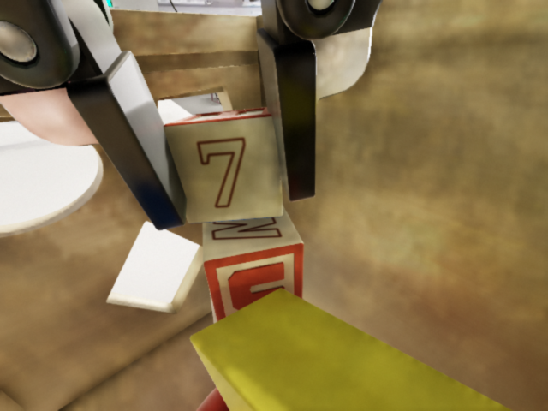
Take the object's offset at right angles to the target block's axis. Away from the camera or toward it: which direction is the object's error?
Away from the camera.

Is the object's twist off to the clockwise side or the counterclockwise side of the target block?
clockwise

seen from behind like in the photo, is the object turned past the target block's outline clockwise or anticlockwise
clockwise

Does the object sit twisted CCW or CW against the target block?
It sits twisted 14° CW.

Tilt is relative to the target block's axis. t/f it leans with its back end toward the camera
false

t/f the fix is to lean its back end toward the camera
true

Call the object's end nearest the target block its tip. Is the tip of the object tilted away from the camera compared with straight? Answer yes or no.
no

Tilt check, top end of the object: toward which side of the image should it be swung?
Right

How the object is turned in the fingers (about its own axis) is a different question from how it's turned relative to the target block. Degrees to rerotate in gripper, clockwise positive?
-9°

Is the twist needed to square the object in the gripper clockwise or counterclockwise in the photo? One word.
counterclockwise

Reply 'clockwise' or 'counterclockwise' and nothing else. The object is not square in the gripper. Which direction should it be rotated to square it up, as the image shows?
counterclockwise

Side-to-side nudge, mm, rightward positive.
1 mm
